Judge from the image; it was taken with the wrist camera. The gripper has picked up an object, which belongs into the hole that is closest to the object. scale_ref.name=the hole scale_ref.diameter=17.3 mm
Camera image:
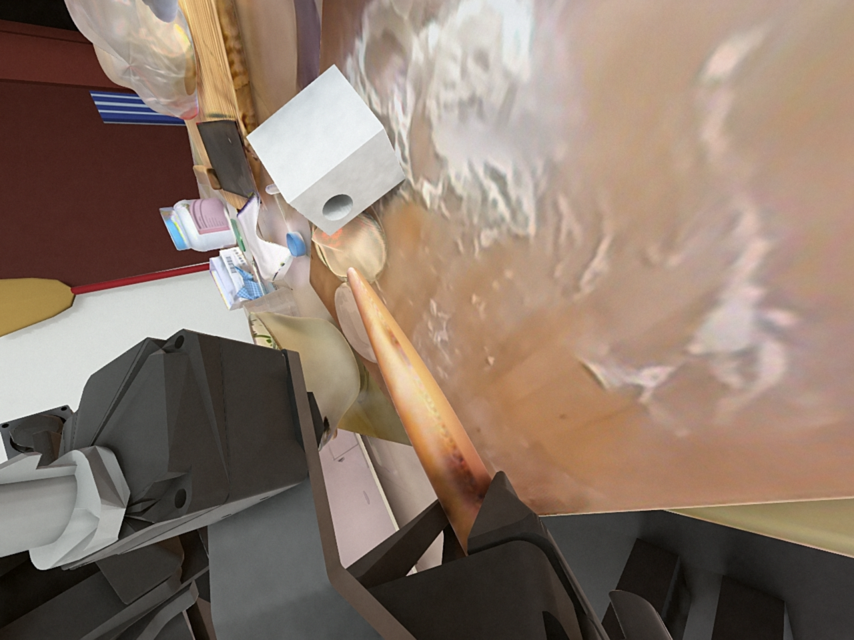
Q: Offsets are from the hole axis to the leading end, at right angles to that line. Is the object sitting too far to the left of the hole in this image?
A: Yes
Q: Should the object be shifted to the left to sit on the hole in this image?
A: No
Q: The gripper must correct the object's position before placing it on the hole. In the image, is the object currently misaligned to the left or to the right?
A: To the left
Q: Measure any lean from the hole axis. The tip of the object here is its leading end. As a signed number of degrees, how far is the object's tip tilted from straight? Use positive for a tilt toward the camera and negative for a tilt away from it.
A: +9.3°
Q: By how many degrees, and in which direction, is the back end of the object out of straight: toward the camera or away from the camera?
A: 9.3°, away from the camera
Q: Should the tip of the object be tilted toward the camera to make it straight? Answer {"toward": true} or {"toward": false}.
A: {"toward": false}
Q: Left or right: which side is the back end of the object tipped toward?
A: Left
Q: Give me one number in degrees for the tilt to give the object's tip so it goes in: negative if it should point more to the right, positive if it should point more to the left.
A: +5.5°
